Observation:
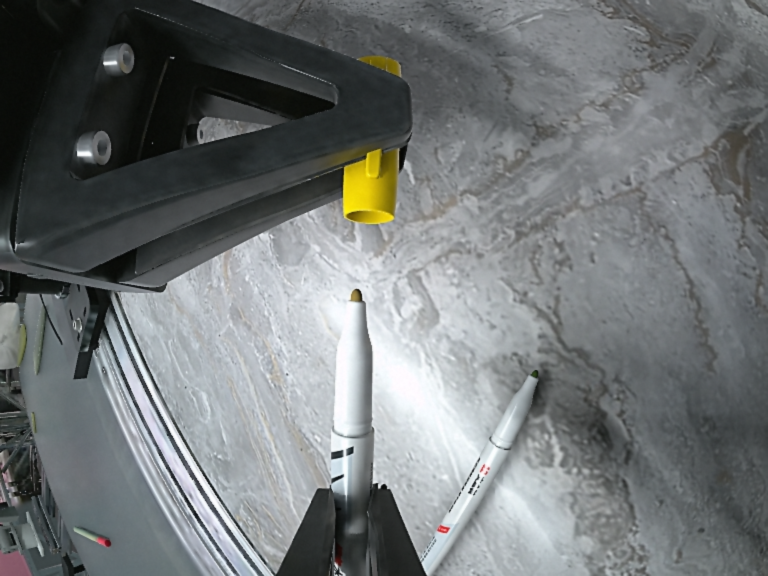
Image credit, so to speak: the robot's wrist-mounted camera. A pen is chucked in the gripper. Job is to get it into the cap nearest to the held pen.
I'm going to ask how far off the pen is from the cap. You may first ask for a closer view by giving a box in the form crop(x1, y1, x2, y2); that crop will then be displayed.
crop(210, 190, 510, 490)
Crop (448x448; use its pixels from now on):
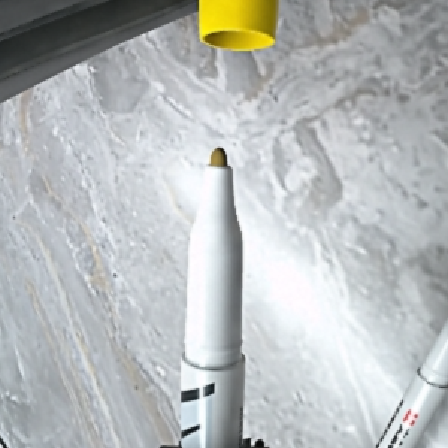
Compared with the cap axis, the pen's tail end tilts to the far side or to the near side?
far side
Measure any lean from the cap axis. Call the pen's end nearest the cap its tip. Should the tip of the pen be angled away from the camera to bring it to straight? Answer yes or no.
yes
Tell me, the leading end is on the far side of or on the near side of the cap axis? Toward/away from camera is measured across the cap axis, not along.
far side
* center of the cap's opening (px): [237, 40]
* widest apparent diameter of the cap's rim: 67 px
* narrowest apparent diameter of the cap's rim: 18 px
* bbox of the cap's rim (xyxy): [204, 30, 270, 49]
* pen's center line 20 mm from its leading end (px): [215, 281]
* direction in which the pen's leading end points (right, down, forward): [0.04, -1.00, -0.06]
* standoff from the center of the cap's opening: 15.0 mm
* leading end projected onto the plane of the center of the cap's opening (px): [223, 46]
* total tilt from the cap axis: 9.4°
